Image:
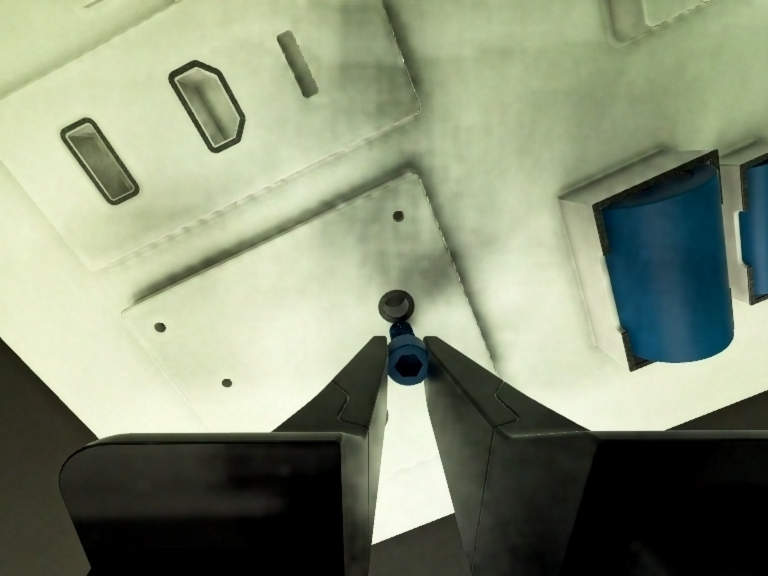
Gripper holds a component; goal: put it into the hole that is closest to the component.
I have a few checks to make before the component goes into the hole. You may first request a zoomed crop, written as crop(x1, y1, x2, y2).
crop(310, 250, 460, 400)
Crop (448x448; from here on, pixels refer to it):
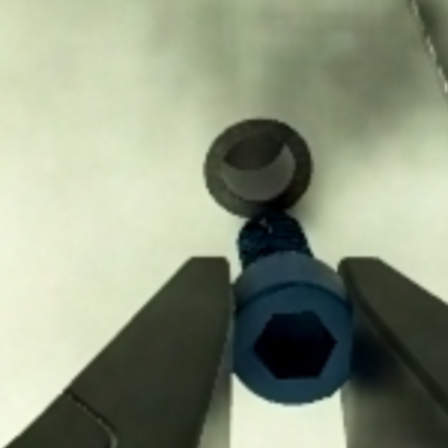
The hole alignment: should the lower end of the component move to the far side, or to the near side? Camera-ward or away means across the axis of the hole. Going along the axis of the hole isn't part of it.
Near side
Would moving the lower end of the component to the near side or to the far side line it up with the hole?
Near side
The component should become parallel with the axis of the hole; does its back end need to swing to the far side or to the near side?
Far side
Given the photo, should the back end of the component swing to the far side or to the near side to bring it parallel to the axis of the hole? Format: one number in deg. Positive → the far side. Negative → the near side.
8.2
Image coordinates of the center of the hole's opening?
(258, 169)
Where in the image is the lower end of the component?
(271, 241)
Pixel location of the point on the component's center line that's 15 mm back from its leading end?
(280, 288)
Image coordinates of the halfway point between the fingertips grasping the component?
(270, 305)
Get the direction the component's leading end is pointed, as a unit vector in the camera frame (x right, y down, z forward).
[-0.02, -0.21, 0.98]
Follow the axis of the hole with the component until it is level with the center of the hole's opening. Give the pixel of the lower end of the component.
(268, 233)
